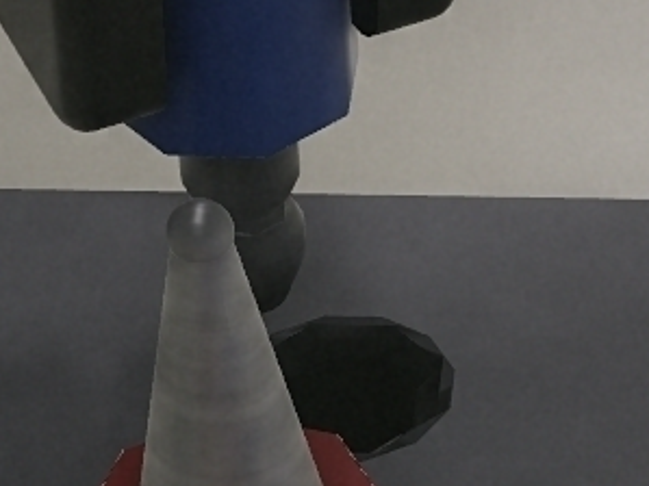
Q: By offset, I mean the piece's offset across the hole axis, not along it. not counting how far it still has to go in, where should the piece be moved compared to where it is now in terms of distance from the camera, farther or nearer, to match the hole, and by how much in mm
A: nearer, 6.9 mm
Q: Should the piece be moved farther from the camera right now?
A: No
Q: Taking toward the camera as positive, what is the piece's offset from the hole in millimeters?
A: -6.9 mm
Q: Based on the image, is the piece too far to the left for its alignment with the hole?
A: Yes
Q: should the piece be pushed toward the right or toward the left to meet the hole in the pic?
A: toward the right
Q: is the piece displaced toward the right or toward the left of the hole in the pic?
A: toward the left
